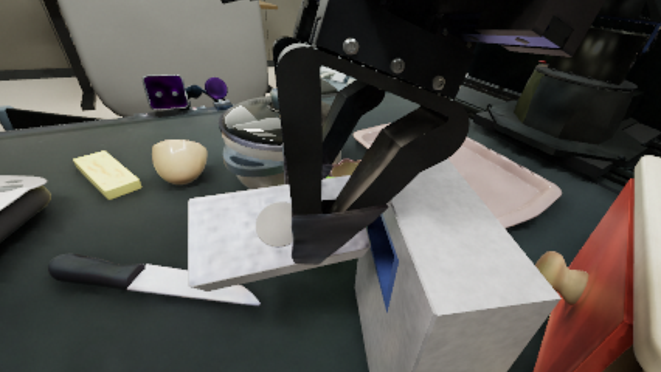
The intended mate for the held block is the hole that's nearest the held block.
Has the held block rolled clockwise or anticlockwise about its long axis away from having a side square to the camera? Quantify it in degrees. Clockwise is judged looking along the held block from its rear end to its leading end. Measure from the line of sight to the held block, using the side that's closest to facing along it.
anticlockwise, 16.1 degrees

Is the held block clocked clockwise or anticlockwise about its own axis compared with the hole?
clockwise

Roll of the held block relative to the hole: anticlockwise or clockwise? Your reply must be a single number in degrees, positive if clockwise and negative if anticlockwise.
31.0

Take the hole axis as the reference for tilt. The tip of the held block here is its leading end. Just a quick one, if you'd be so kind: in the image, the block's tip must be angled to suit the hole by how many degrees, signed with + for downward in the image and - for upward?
+7.4°

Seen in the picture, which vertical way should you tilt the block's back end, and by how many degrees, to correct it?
Up, 7.4°

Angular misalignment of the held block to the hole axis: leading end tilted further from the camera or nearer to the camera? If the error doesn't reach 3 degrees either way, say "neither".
neither

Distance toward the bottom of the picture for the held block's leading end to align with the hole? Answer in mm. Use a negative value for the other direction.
11.7

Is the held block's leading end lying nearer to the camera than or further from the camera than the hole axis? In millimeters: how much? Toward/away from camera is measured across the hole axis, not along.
Hard to tell from this view: probably between 3.0 mm further and 16.0 mm further. I'd look again from closer, or from another side.
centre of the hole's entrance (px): (378, 240)
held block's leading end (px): (358, 216)
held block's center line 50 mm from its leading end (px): (250, 236)
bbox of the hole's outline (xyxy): [367, 189, 394, 299]
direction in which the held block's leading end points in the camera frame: [0.95, -0.14, 0.27]
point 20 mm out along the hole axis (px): (333, 243)

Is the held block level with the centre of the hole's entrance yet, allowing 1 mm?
no
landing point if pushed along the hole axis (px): (371, 215)
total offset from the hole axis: 16.5 mm
